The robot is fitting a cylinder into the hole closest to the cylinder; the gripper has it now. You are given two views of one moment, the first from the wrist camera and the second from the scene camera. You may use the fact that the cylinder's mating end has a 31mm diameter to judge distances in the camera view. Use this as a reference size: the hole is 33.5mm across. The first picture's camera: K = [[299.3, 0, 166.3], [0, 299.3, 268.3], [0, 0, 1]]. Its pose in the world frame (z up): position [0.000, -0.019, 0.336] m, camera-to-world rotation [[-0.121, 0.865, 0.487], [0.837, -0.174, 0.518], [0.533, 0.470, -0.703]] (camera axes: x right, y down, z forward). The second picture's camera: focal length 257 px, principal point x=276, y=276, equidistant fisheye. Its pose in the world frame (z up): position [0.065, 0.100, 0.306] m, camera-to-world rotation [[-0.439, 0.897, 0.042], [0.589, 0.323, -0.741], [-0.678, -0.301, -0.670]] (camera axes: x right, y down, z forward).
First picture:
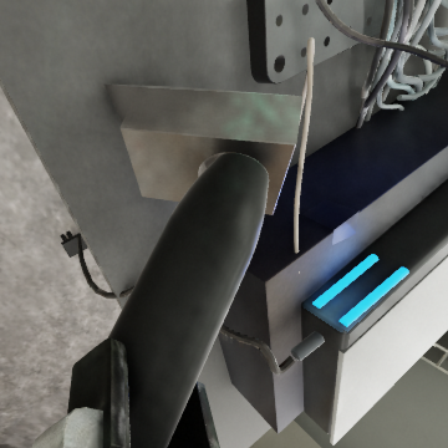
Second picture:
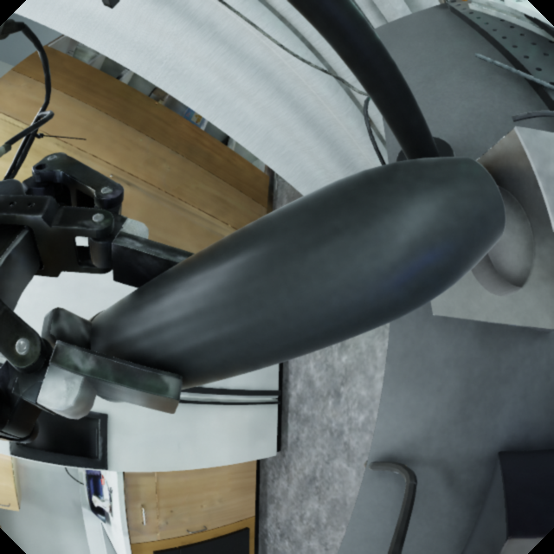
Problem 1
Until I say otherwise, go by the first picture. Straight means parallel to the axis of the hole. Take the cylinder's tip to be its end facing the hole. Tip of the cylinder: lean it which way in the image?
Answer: Left
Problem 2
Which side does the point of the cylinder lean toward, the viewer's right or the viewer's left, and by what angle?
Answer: The viewer's right, 11.9°
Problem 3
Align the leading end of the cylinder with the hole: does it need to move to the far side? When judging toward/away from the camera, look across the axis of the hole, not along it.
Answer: yes
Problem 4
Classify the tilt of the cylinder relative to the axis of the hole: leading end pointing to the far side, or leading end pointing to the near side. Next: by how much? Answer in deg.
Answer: near side, 11.6°
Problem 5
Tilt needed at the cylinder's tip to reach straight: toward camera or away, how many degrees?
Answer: Away, 11.6°
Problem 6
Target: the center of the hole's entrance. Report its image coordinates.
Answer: x=231, y=178
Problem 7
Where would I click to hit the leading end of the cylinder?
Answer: x=242, y=169
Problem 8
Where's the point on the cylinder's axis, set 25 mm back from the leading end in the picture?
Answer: x=219, y=217
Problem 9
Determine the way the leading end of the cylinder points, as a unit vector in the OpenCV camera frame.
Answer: [0.44, -0.89, 0.15]
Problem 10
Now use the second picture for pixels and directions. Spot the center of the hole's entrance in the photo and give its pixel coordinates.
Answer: x=492, y=240
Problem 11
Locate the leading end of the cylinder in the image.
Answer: x=480, y=198
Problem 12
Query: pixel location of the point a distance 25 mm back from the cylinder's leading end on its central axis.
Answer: x=408, y=231
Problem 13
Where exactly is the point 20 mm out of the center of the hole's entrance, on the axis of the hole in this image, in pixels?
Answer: x=443, y=252
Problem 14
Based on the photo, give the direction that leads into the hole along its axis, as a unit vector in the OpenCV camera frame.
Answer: [0.97, -0.21, -0.08]
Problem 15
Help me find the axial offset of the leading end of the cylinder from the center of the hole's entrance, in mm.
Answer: 4.7 mm
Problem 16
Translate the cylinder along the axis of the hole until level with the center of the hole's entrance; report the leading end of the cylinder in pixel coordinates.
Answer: x=490, y=197
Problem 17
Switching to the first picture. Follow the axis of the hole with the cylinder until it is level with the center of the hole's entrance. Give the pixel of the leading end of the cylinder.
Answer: x=244, y=161
